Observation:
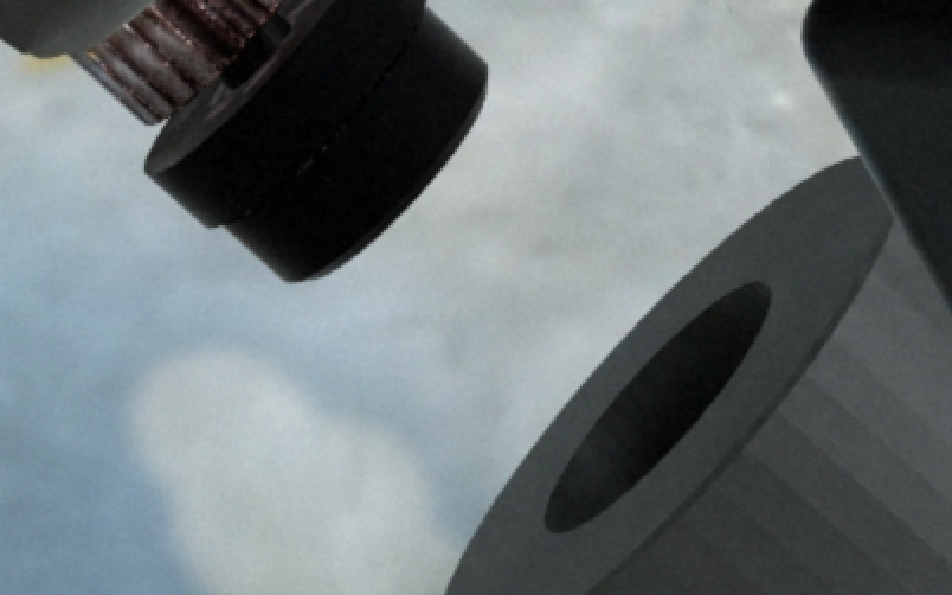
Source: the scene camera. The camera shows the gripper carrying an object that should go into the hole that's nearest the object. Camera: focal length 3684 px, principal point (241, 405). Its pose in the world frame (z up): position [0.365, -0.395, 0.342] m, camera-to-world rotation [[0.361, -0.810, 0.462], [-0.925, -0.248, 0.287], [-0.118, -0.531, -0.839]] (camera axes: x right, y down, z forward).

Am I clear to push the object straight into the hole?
No. Swing the object's back end 4° away from the viewer, pivoting on its leading end. Then push it straight in.
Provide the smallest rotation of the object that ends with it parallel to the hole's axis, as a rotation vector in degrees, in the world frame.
[-4, 1, -1]
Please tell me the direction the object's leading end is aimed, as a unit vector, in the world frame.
[-0.16, -0.77, -0.62]
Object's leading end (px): (393, 180)
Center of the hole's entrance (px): (656, 406)
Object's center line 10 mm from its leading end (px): (312, 105)
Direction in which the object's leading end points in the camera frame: [0.73, 0.65, 0.22]
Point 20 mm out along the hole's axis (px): (492, 262)
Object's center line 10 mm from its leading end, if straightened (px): (309, 106)
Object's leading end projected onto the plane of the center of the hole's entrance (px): (654, 409)
